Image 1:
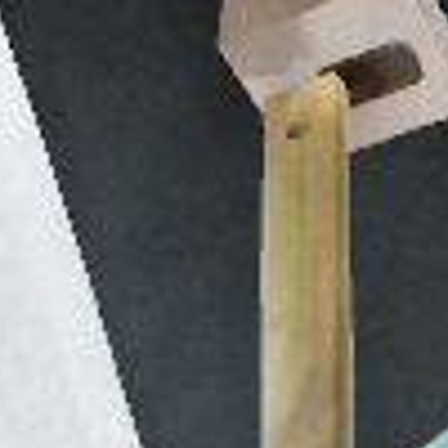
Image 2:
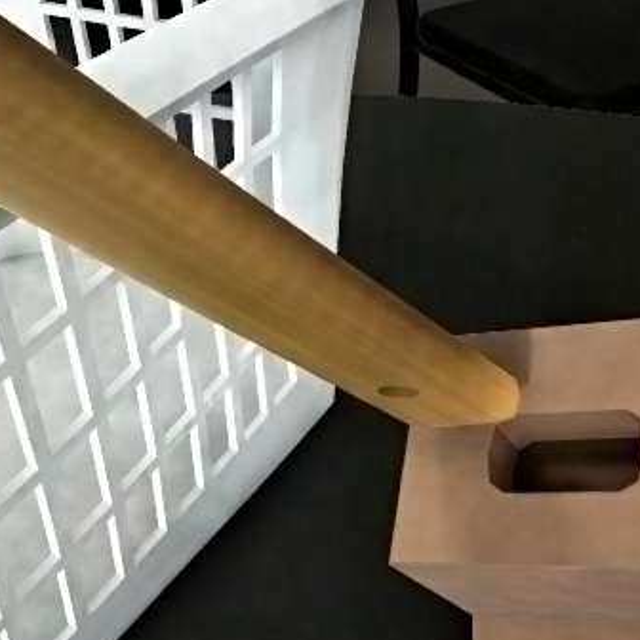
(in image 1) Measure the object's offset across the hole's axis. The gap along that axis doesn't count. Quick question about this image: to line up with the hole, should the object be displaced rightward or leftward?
It should be displaced rightward.
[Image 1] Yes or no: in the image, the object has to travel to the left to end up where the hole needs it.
No
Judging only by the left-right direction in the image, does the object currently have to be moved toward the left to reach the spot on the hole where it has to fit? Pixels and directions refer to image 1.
No
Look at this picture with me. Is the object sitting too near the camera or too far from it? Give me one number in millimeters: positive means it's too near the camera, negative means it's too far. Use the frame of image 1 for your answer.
-0.9 mm
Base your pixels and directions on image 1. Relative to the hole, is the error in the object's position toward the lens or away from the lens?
Away from the lens
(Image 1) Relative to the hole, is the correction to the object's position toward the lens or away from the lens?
Toward the lens
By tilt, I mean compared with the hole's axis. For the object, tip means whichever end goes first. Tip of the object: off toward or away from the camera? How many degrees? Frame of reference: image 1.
Toward, 8°
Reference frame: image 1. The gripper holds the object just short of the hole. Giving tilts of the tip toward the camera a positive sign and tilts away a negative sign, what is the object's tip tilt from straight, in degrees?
+8°
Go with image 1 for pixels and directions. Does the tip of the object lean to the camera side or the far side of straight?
It leans to the camera side, by 8°.
